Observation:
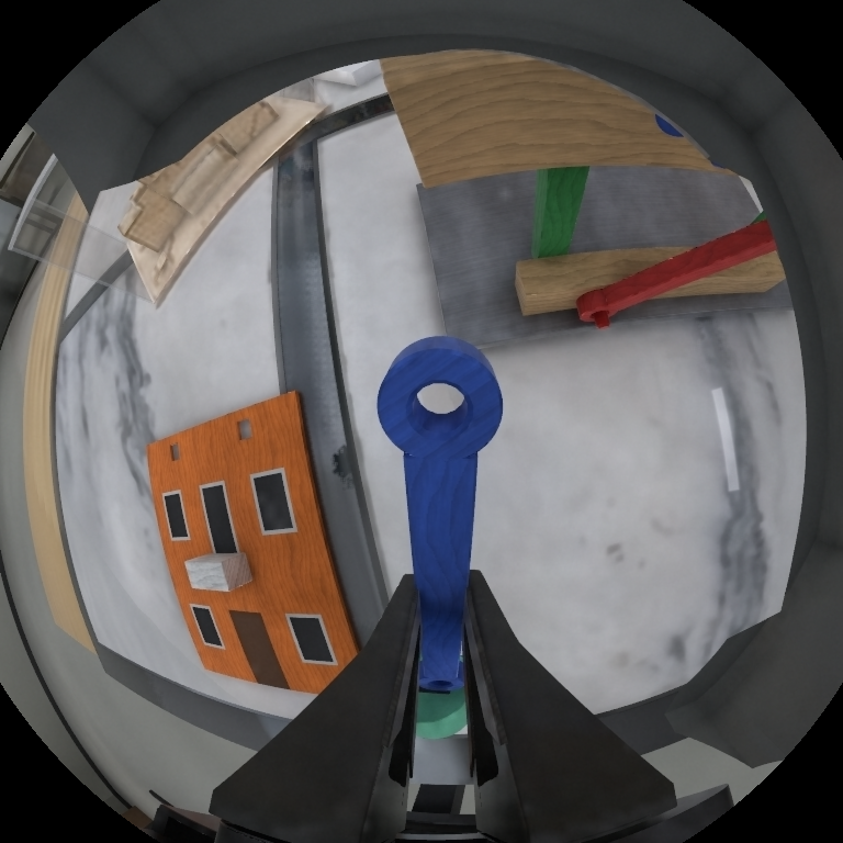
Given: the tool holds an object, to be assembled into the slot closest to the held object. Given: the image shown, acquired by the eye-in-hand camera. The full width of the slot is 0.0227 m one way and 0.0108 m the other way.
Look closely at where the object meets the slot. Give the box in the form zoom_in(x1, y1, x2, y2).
zoom_in(350, 540, 520, 710)
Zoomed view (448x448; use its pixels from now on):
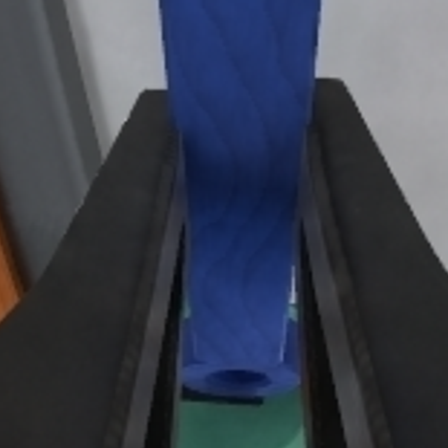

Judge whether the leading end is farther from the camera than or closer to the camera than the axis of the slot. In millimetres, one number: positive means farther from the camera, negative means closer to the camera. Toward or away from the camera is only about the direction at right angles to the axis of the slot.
-4

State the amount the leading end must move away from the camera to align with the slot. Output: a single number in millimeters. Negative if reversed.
+4

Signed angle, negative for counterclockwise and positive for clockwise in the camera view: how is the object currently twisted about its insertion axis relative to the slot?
-5°

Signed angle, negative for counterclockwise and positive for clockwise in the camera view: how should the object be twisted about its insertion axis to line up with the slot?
5°

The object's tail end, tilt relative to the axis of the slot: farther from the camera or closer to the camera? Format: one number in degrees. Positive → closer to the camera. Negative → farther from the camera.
+6

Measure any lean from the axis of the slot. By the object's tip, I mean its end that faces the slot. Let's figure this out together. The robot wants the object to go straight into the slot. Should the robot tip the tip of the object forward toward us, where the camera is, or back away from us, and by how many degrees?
Forward toward us, 6 degrees.

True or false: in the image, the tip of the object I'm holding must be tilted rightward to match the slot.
True

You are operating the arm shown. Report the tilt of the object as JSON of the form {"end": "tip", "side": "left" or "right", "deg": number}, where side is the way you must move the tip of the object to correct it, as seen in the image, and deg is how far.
{"end": "tip", "side": "right", "deg": 5}
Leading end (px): (239, 373)
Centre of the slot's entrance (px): (198, 373)
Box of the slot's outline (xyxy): [132, 344, 262, 402]
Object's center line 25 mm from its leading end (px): (240, 326)
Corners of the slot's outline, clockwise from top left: (144, 344), (262, 353), (255, 402), (132, 392)
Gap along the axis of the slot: 3 mm
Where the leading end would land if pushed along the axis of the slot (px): (241, 379)
